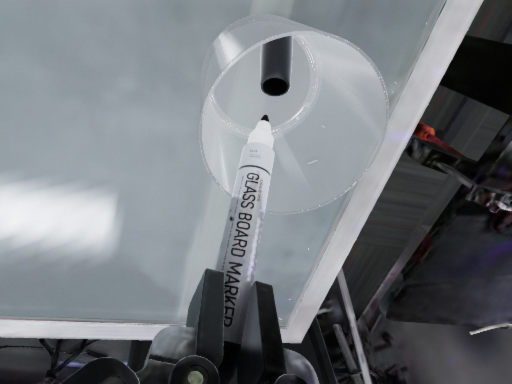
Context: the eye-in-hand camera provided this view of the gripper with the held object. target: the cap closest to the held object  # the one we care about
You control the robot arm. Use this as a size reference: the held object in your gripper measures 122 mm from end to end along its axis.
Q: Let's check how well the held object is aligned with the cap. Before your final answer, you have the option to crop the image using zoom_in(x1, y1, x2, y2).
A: zoom_in(210, 50, 330, 170)
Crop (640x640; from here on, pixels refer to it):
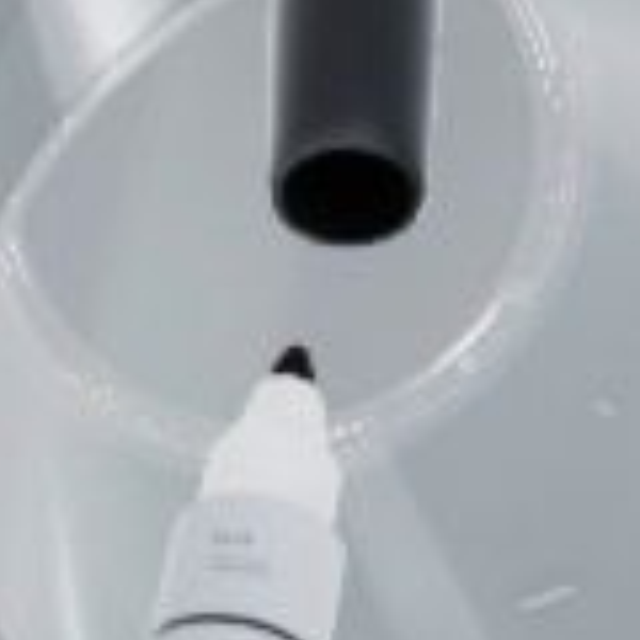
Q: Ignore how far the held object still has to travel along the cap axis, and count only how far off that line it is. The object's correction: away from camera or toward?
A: Toward the camera.
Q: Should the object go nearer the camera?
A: Yes
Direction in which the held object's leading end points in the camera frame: [0.16, -0.86, 0.49]
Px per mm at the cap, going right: 10.0
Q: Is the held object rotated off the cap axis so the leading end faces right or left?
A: Right
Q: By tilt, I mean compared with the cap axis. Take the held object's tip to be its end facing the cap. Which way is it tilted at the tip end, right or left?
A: right
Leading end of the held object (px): (298, 348)
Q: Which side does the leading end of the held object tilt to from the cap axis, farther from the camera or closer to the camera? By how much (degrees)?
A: Farther, 7 deg
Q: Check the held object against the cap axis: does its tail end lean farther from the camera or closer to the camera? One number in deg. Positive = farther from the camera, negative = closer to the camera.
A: -7
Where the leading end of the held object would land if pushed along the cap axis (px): (305, 211)
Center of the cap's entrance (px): (347, 196)
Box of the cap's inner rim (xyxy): [280, 149, 414, 241]
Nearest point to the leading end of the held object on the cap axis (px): (341, 334)
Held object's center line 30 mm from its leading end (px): (248, 599)
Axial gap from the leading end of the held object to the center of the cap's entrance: 16.7 mm
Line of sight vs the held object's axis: 48 deg
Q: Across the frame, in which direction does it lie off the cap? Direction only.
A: left
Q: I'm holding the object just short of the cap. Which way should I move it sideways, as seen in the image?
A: Right.
